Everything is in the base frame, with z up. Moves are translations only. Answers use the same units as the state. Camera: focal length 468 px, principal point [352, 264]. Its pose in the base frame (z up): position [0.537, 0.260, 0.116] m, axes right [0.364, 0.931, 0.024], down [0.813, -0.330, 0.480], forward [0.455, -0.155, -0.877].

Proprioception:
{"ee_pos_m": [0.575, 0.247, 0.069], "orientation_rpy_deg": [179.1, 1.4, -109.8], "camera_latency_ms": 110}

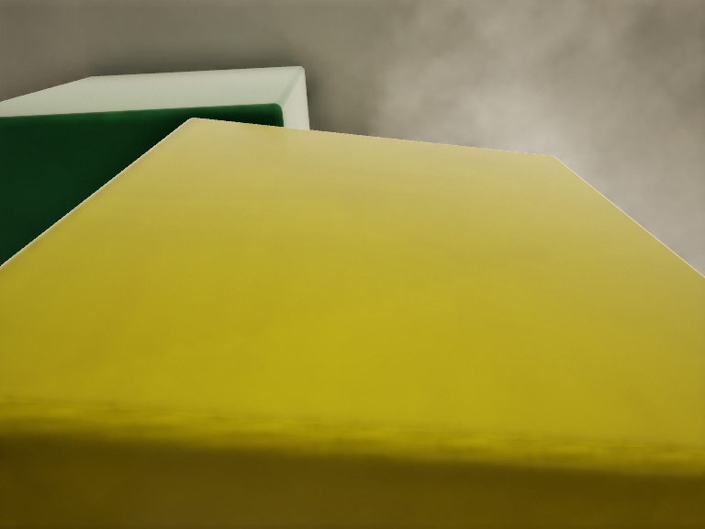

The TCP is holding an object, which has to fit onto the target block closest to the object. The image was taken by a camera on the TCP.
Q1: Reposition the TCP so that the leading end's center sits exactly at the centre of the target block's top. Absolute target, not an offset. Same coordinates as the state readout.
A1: [0.561, 0.216, 0.065]
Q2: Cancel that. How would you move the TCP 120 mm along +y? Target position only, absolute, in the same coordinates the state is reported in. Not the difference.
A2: [0.575, 0.367, 0.069]
